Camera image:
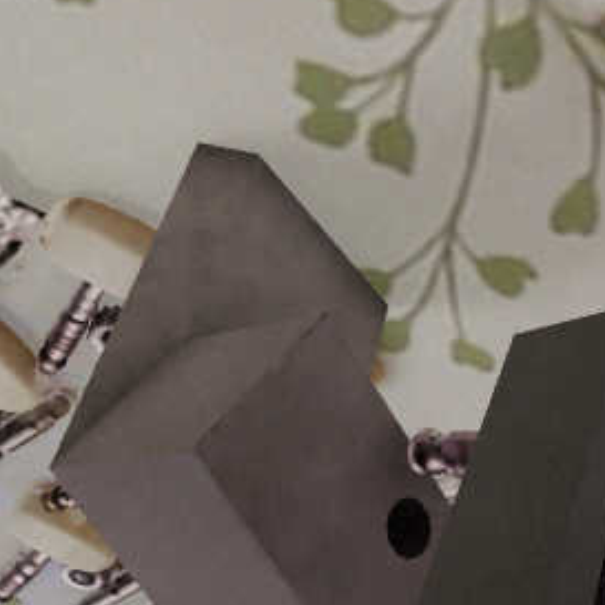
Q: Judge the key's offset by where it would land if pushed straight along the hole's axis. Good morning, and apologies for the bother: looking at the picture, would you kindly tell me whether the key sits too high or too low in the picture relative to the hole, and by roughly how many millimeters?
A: Too high, by 8.8 mm

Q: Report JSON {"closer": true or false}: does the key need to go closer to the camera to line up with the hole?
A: {"closer": true}

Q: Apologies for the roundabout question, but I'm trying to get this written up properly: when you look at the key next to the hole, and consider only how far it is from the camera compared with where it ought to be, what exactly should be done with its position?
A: Move it closer to the camera

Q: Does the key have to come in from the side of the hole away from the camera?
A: Yes

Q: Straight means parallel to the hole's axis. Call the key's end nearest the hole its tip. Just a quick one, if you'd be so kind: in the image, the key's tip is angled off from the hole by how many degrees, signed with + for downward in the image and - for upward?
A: -4°

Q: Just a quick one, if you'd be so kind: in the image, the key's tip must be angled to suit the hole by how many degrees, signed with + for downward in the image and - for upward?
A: +4°

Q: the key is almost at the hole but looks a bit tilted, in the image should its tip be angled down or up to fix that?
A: its tip should be angled down.
